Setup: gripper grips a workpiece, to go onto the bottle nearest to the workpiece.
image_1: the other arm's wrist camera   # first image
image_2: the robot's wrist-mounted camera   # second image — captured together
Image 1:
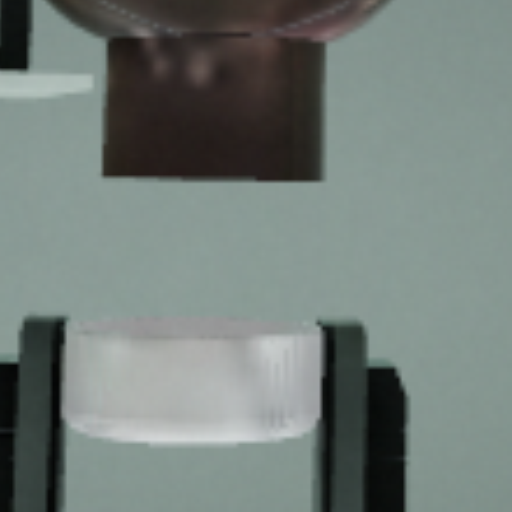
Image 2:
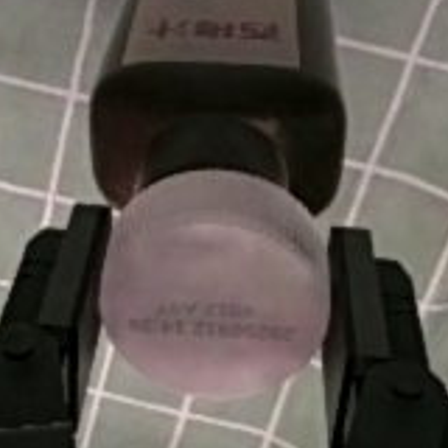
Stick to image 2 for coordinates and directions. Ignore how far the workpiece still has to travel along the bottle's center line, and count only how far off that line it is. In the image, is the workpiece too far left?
No
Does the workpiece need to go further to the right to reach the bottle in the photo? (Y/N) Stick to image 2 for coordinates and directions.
N
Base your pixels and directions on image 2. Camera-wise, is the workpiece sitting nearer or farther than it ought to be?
nearer
